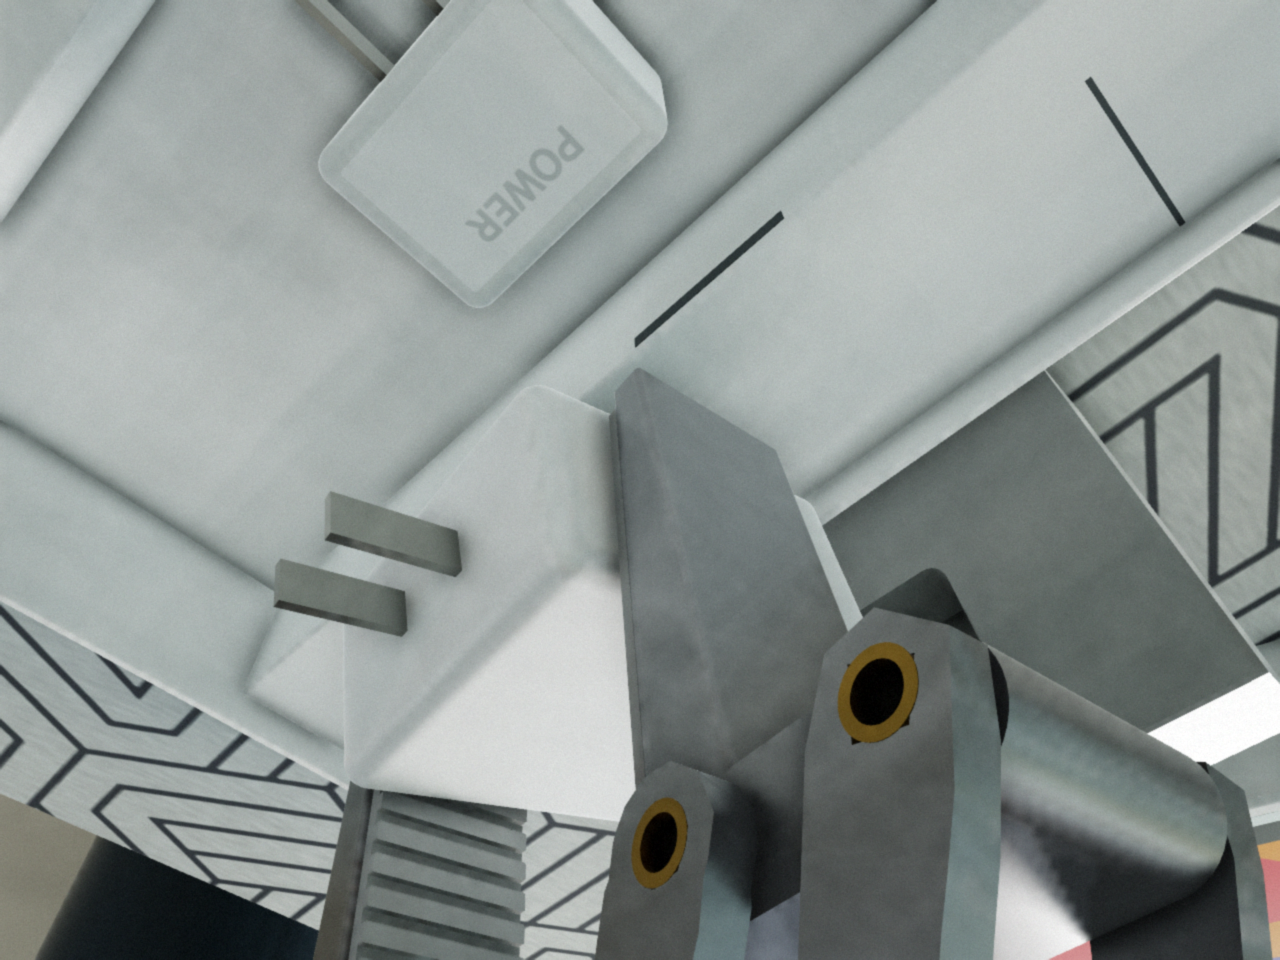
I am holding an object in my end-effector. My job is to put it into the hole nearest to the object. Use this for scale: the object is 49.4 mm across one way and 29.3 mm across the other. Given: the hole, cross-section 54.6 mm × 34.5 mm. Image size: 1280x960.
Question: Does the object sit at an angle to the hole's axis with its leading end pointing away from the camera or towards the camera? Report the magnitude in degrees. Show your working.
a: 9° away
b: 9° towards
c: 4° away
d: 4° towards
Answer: If it were straight, the object would be seen about 42° from end-on
It's seen about 46° from end-on
Its rear end leans 46 - 42 = 4° away from the camera, so its leading end points towards the camera
Final answer: d
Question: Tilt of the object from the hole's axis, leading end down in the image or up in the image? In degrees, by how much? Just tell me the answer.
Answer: Up, 8°
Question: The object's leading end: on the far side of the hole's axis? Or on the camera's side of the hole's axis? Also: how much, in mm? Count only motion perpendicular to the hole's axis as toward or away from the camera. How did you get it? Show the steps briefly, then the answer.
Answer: Leading end at (735, 667), hole at (847, 716)
Gap along the axis ≈ 37.0 mm
Pushed straight in, it lands at (863, 732)
Its miss has a component of 21.3 px towards the camera
Scale that way ≈ 4.89 px/mm
Offset = 21.3 / 4.89 = 4.4 mm
Final answer: Camera's side, 4.4 mm
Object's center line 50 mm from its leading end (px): (444, 588)
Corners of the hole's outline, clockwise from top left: (709, 706), (938, 560), (1026, 730), (754, 874)
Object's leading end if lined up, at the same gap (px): (719, 651)
